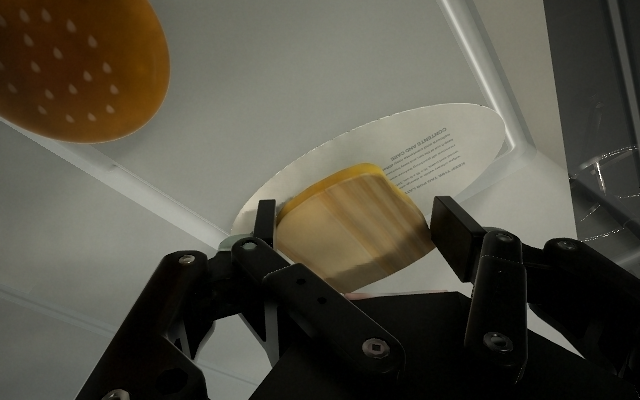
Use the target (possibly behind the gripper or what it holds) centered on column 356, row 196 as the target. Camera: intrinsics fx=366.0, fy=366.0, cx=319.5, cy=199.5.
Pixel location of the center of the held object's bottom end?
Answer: (352, 229)
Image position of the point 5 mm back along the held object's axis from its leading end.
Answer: (353, 236)
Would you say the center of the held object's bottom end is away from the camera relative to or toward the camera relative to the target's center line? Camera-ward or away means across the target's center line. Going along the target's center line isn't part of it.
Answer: away
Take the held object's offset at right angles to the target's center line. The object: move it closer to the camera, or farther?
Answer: Closer
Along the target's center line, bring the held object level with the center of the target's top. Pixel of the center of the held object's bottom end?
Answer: (347, 207)
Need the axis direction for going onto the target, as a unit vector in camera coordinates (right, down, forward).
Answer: [-0.08, -0.66, 0.75]
